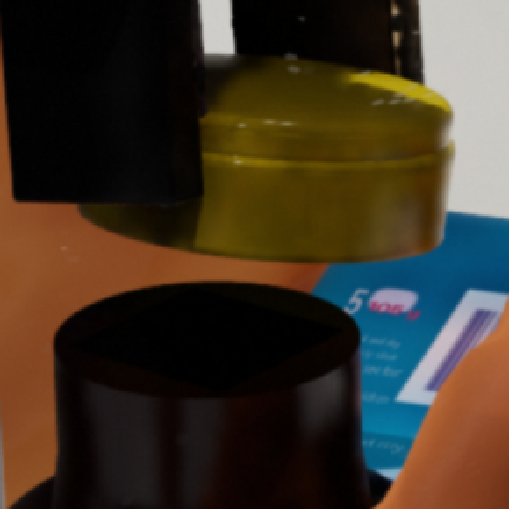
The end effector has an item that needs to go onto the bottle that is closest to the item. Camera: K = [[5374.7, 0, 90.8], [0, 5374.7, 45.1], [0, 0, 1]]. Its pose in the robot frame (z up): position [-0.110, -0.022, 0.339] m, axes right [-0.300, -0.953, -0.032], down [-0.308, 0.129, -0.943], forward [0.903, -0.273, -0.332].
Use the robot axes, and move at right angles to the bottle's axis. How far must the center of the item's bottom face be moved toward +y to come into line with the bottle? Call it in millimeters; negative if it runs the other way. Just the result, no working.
10.8

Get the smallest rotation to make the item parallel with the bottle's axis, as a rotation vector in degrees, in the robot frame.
[-9, -7, 0]

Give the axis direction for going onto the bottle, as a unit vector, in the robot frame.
[0.00, 0.00, -1.00]

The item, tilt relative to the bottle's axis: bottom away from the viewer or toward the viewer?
Toward

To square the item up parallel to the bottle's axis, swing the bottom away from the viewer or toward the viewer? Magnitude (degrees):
Away, 9°

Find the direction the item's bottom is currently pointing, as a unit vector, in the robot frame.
[-0.12, 0.15, -0.98]

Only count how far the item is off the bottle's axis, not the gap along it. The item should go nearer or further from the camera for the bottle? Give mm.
Nearer, 16.1 mm.

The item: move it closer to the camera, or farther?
Closer

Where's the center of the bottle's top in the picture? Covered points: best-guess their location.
(206, 338)

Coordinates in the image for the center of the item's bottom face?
(260, 221)

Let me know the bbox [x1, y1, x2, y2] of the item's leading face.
[77, 181, 442, 263]

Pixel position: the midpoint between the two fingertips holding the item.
(227, 179)

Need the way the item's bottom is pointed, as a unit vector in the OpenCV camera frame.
[-0.08, 0.98, 0.18]

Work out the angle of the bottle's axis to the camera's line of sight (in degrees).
67°

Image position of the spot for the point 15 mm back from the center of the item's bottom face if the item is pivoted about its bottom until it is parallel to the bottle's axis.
(257, 92)
